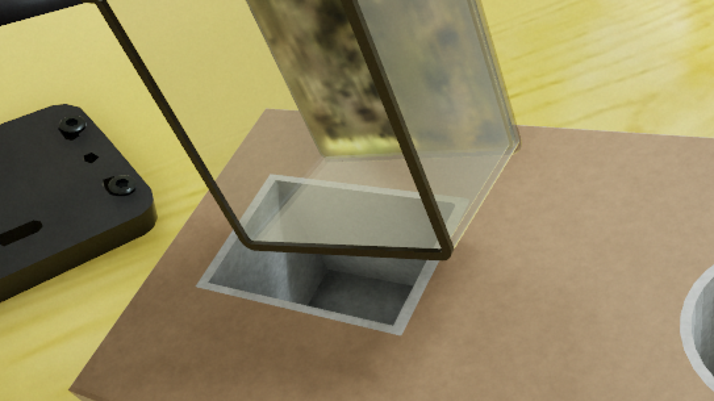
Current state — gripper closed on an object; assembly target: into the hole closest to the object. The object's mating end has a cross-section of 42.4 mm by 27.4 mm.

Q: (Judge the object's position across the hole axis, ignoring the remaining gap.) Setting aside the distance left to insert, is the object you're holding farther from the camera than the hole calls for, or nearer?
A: Nearer

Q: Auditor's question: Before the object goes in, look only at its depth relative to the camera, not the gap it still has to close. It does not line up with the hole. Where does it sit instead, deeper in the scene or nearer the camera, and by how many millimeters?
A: Nearer the camera, 11.6 mm

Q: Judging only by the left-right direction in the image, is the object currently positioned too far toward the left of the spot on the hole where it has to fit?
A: No

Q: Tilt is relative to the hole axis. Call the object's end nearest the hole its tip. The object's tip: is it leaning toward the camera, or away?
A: toward
